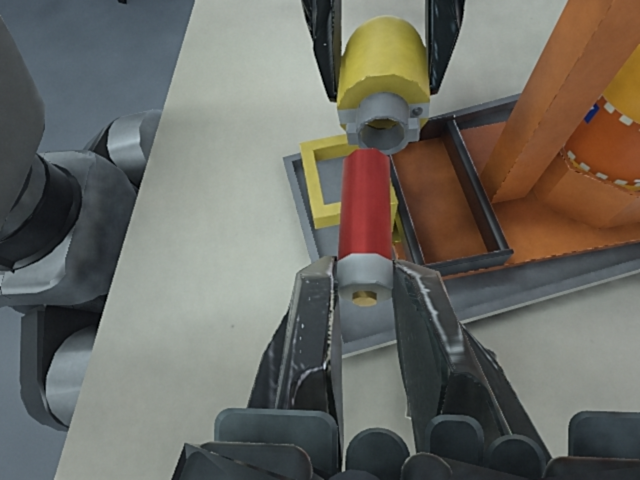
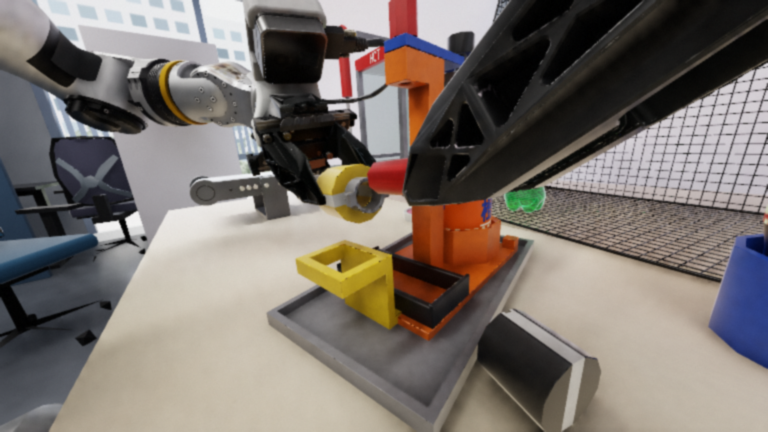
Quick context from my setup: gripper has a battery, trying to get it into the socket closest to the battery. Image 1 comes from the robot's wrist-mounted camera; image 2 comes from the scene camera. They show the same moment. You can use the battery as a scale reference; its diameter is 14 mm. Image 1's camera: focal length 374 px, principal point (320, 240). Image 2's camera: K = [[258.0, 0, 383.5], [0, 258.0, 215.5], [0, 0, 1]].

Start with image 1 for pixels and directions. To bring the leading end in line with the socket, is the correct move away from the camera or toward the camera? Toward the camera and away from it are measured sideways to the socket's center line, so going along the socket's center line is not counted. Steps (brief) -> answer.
Image 1: leading end at (366, 163), socket at (382, 137)
Image 2: leading end at (380, 177), socket at (370, 195)
Let g be the gap along the axis, d the offset away from image 1's camera, and s the offset to the right in image 1
s ≈ -5.1 mm
In image 1 it looks 7.7 mm out along the axis: 0.7 g + 0.71 d + 0.02 s = 7.7
In image 2 it looks -8.6 mm across the axis (down is positive): 0.96 d - 0.27 s = -8.6
Solving: g = 21.7 mm, d = -10.4 mm
Final answer: Away
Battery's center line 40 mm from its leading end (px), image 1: (364, 280)
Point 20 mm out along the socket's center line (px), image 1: (382, 180)
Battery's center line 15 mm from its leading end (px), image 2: (399, 176)
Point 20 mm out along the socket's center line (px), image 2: (390, 197)
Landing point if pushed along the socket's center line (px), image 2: (359, 177)
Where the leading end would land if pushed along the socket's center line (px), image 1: (368, 114)
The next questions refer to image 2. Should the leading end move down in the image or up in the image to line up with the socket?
Down
